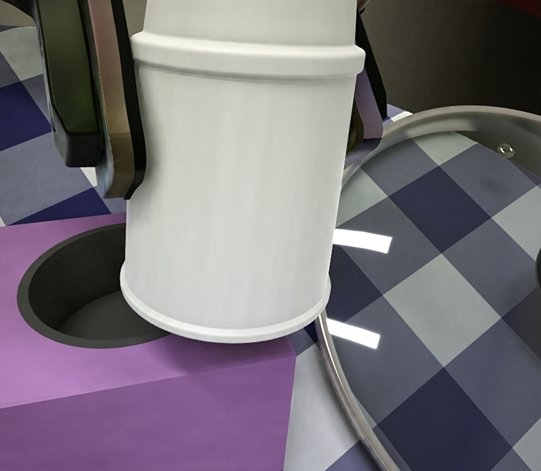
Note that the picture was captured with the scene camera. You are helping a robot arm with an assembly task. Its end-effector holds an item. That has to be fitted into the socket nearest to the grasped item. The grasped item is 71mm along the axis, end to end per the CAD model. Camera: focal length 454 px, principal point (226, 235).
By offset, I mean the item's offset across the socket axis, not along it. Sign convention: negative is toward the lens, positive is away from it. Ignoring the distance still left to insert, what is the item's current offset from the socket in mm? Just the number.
-26.5

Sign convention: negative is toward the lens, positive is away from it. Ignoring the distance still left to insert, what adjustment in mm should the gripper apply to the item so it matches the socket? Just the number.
26.5

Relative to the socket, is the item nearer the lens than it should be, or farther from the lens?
Nearer

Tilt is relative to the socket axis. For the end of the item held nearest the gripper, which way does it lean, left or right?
right

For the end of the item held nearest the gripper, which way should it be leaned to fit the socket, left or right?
left

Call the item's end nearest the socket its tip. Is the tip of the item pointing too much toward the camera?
Yes

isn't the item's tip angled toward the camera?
yes

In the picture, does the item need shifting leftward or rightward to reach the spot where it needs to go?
It needs shifting leftward.
